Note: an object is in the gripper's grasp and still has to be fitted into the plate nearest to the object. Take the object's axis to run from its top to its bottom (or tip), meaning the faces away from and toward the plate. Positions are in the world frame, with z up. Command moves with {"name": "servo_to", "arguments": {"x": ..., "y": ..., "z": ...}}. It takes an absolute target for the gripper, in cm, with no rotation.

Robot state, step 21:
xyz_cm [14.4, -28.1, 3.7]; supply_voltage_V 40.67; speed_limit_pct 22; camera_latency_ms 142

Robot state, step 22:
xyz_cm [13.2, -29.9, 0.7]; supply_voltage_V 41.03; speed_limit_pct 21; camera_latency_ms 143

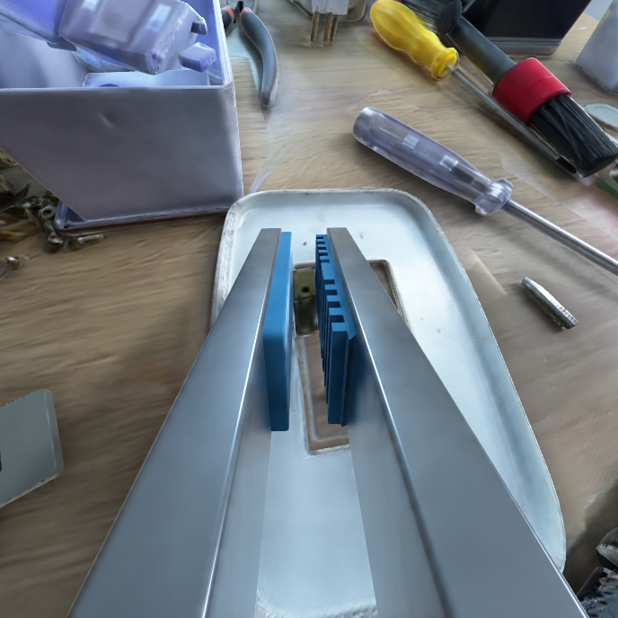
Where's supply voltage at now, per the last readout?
41.03 V
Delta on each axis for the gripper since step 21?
[-1.2, -1.8, -3.0]
